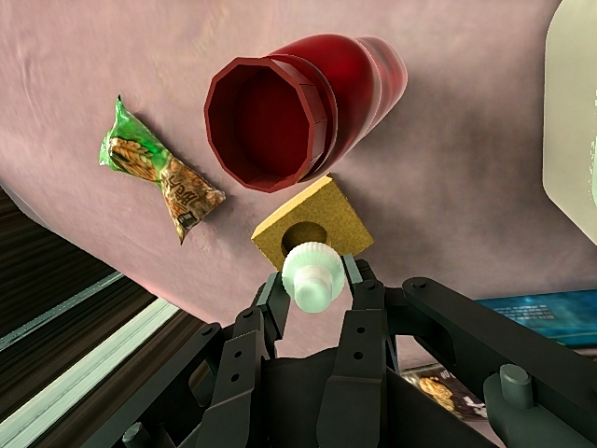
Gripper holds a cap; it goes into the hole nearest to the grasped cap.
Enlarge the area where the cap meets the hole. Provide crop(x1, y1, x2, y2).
crop(230, 200, 360, 330)
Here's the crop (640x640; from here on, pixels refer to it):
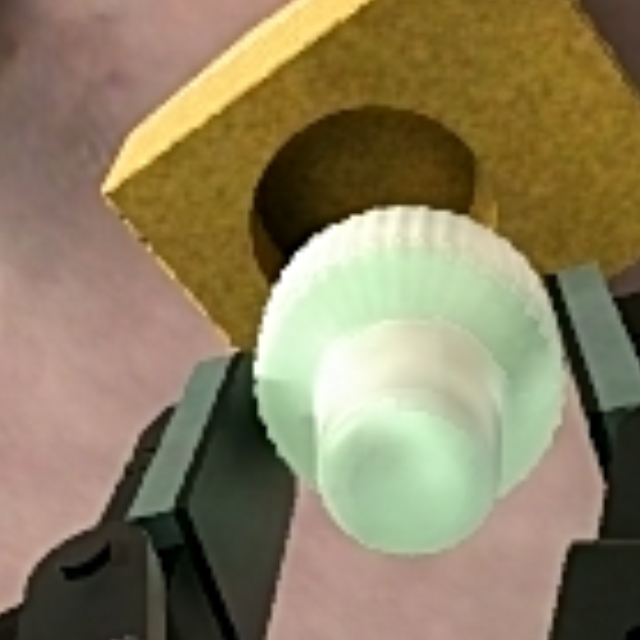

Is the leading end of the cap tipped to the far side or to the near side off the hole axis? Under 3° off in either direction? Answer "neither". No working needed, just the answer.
neither

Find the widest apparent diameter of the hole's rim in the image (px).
246

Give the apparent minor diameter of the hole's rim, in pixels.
228

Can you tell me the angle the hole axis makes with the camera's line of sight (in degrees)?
21

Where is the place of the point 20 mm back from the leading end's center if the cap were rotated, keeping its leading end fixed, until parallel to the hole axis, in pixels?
(427, 417)

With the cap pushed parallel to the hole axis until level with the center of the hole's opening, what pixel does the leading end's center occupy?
(385, 240)

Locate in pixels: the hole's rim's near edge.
(347, 109)

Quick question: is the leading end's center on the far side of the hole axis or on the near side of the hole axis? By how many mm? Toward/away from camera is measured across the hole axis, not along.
3.2 mm to the far side

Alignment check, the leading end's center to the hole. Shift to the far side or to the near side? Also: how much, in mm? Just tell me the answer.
3.2 mm to the near side

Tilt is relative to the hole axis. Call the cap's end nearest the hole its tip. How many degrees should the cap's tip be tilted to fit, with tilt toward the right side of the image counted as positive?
-6°

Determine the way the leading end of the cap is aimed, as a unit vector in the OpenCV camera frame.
[0.07, -0.26, 0.96]

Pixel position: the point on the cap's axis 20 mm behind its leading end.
(408, 416)
